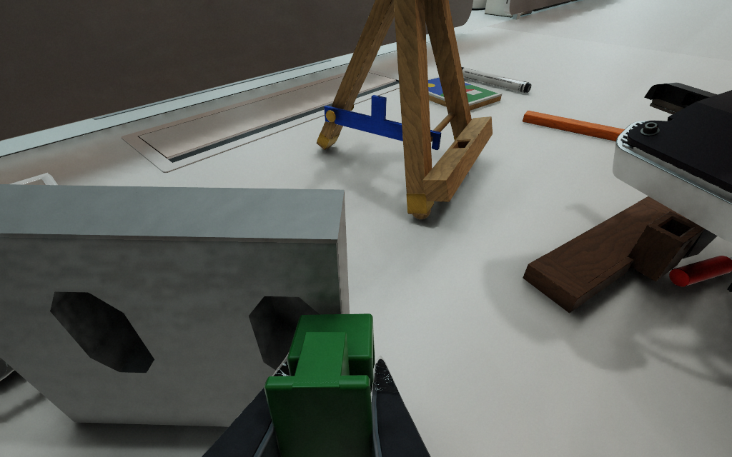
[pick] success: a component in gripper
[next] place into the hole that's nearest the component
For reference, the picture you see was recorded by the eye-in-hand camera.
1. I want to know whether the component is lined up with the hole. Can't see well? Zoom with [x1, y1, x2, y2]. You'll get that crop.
[240, 177, 520, 457]
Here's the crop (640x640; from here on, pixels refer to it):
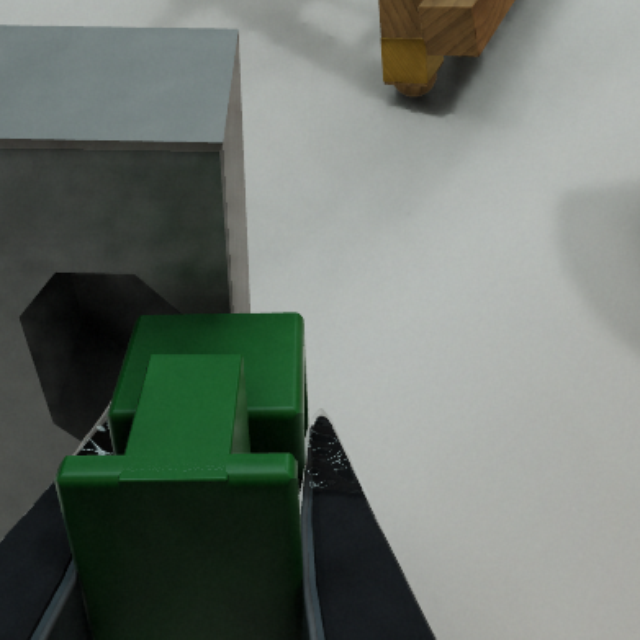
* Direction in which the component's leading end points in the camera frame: [0.03, -0.43, 0.90]
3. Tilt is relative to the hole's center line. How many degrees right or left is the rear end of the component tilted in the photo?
2° left.
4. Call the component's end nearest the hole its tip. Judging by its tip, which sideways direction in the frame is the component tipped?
Right
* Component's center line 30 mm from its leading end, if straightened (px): (204, 632)
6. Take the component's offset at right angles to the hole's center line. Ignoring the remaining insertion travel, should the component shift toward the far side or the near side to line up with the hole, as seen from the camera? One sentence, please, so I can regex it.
It should shift toward the far side.
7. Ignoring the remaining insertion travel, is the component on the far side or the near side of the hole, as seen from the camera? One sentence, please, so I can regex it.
It is on the near side.
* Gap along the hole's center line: 5 mm
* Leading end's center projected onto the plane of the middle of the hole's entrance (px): (230, 356)
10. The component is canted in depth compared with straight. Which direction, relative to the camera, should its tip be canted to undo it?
Toward the camera
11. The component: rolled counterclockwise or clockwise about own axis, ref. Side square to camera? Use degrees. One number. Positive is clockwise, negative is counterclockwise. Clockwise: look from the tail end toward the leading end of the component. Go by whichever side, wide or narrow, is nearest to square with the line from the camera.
-10
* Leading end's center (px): (227, 389)
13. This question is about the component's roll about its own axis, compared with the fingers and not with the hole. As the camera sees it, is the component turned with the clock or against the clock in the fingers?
against
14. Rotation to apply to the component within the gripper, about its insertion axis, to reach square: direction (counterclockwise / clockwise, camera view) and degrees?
clockwise, 3°
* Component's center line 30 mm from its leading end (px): (200, 598)
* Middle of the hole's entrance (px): (117, 375)
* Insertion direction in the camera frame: [0.03, -0.62, 0.78]
